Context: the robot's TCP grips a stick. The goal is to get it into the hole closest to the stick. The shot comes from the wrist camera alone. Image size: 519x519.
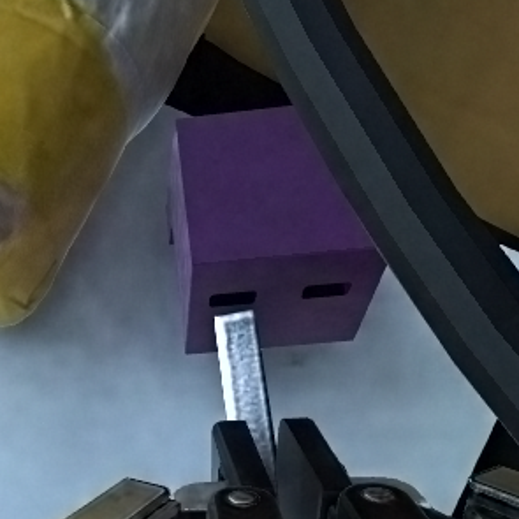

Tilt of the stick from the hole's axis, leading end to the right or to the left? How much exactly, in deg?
0.0°
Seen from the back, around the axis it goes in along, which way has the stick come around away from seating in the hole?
Counterclockwise
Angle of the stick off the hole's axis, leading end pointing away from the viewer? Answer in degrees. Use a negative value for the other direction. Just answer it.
+0.8
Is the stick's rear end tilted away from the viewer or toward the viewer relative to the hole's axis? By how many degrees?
0.8° toward
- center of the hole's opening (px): (232, 299)
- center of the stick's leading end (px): (234, 315)
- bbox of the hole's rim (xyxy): [208, 290, 257, 307]
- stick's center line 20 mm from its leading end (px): (243, 380)
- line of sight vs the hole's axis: 53.9°
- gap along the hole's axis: 5.1 mm
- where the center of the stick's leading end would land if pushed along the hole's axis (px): (232, 299)
